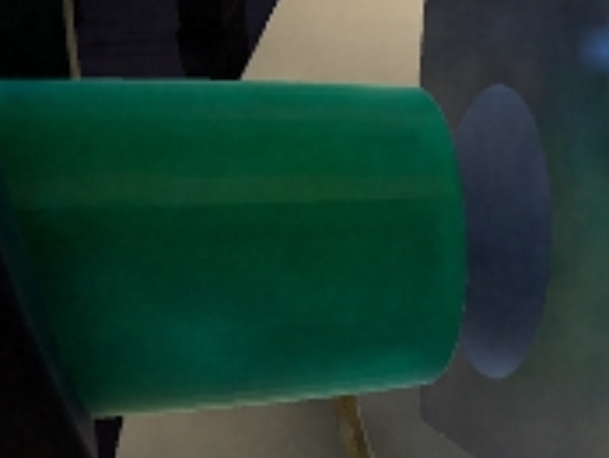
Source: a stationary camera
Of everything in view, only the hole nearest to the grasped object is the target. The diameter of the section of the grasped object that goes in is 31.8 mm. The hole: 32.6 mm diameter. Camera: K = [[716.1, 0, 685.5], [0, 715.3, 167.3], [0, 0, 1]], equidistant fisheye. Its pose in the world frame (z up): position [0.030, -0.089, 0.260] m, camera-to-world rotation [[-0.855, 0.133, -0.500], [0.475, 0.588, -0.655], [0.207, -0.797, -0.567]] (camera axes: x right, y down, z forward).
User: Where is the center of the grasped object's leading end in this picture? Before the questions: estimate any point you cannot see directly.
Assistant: [414, 236]
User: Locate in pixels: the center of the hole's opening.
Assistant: [485, 232]
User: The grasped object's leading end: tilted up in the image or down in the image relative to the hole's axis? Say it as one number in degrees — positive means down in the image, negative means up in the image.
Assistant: -3.2
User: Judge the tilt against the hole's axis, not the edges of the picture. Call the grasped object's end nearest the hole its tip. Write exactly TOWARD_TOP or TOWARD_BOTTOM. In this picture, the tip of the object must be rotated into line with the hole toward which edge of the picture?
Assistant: TOWARD_BOTTOM
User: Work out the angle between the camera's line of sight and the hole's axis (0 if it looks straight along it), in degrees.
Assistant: 67.8°
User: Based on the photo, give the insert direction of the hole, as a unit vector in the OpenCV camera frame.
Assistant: [0.79, 0.05, 0.62]
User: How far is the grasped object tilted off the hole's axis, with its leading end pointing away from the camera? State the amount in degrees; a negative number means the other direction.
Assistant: +1.3
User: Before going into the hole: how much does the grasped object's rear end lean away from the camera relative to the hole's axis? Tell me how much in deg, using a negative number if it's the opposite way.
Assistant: -1.3
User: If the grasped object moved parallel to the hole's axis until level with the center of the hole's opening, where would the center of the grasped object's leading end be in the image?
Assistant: [483, 237]
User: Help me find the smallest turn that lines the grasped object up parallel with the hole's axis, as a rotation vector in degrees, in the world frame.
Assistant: [1, -2, -3]
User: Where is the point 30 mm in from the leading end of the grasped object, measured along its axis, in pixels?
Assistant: [134, 246]
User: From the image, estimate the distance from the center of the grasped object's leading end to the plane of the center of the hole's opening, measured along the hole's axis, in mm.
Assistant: 8 mm
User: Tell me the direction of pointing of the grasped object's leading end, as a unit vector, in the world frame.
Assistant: [-0.98, -0.05, -0.20]
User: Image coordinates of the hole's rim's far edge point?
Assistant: [439, 232]
